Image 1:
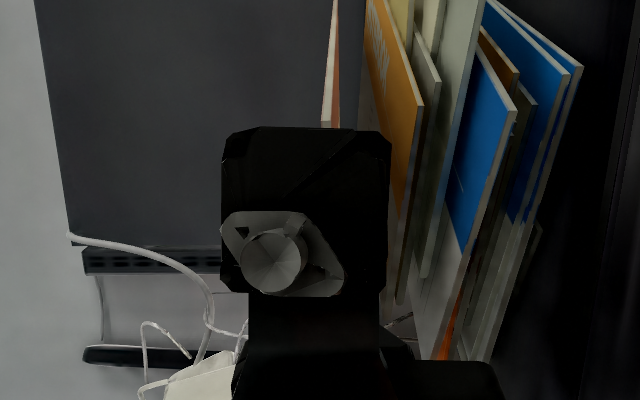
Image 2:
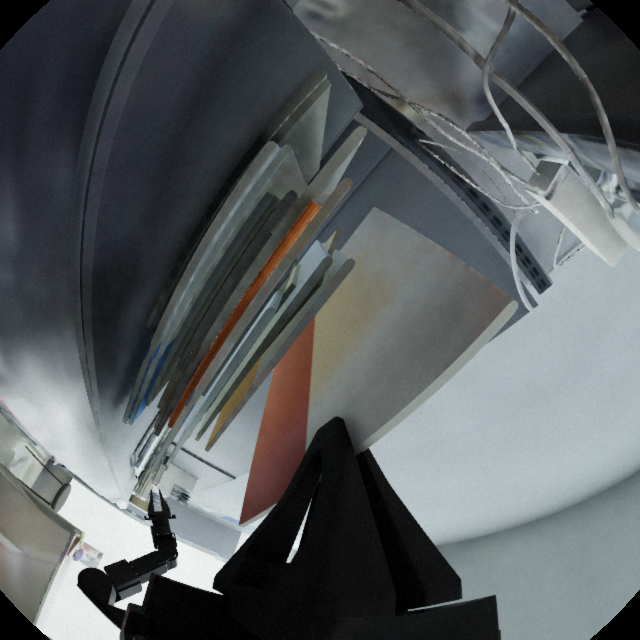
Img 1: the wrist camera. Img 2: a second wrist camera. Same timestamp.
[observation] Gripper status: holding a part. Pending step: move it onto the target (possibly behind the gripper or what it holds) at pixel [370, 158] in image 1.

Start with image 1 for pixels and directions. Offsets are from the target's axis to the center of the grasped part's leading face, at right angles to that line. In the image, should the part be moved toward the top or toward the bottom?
Top
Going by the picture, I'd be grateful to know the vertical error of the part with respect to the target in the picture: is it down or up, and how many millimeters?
Down, 13 mm
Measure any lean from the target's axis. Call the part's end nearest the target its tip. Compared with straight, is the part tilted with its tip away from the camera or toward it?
It's tilted with its tip toward the camera.
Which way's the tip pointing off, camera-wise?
Toward the camera.
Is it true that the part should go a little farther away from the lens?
Yes
